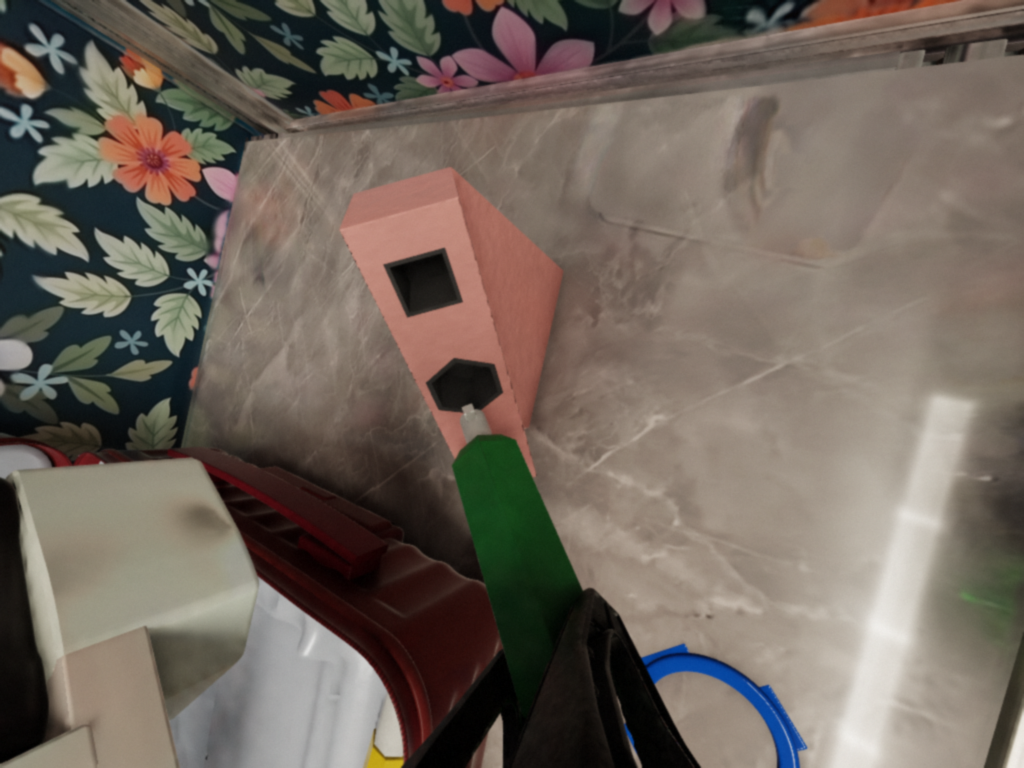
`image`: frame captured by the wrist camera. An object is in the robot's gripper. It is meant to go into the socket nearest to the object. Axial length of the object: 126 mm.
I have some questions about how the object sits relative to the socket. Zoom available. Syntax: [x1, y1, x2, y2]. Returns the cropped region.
[260, 250, 690, 680]
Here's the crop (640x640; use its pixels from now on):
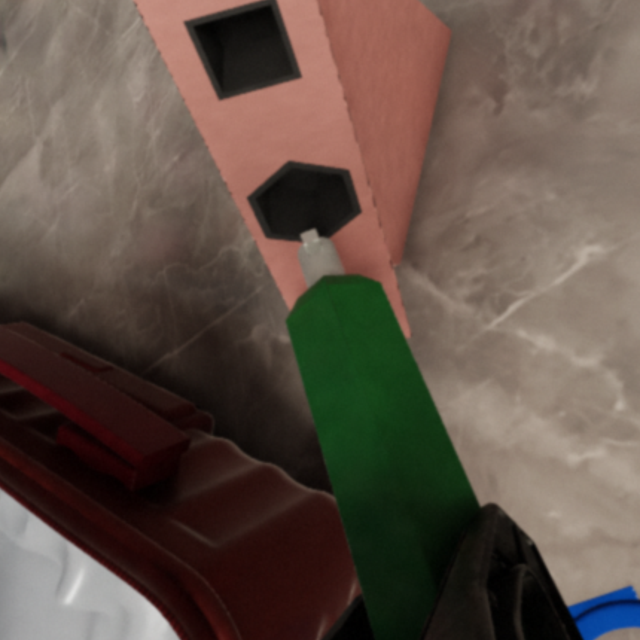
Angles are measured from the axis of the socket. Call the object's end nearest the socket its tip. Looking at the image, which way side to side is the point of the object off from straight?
Left
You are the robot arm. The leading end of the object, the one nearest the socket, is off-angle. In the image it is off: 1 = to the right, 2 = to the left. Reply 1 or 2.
2
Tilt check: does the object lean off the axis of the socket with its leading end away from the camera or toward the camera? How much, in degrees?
toward, 3°
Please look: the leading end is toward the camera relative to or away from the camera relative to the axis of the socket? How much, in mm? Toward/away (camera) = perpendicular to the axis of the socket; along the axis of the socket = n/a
away, 8.8 mm
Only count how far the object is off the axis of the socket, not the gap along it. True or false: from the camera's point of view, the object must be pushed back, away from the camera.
False
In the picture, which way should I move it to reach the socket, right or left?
left
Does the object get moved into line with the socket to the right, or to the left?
left
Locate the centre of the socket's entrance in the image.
(306,205)
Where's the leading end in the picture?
(315,250)
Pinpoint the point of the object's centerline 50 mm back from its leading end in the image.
(366,390)
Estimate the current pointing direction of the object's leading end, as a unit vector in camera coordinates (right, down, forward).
[-0.33, -0.66, 0.68]
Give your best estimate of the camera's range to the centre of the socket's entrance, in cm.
18.9 cm
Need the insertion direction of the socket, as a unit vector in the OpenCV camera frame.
[-0.18, -0.65, 0.74]
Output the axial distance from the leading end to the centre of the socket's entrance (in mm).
11.7 mm
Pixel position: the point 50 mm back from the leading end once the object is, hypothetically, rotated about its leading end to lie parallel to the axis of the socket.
(335,392)
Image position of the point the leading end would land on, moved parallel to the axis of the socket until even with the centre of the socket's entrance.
(312,224)
